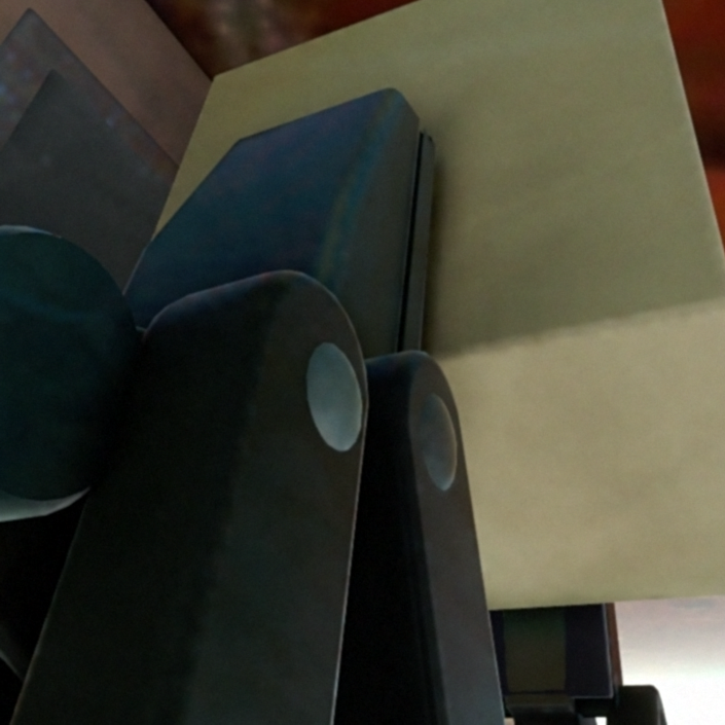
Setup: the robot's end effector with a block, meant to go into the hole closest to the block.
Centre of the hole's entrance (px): (161, 354)
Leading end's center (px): (282, 353)
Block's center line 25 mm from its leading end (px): (438, 321)
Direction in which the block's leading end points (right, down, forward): [-0.91, 0.19, 0.37]
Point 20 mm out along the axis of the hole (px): (279, 301)
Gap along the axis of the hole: 9.7 mm
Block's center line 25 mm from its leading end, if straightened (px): (430, 292)
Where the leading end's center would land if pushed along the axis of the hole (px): (231, 375)
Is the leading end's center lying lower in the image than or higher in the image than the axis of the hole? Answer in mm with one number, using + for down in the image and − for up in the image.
6.8
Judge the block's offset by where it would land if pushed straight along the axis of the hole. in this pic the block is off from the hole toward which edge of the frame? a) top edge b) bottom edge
b
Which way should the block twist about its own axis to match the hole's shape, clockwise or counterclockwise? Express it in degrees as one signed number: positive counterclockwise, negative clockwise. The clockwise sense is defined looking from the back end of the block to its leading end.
-3
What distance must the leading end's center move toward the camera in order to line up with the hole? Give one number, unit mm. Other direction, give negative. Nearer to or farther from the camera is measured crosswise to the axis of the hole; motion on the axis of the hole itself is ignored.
13.5
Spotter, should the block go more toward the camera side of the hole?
Yes
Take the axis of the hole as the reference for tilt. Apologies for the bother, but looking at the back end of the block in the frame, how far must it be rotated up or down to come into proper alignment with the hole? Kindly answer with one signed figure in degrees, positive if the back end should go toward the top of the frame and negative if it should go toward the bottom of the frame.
+10°
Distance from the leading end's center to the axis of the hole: 15.1 mm
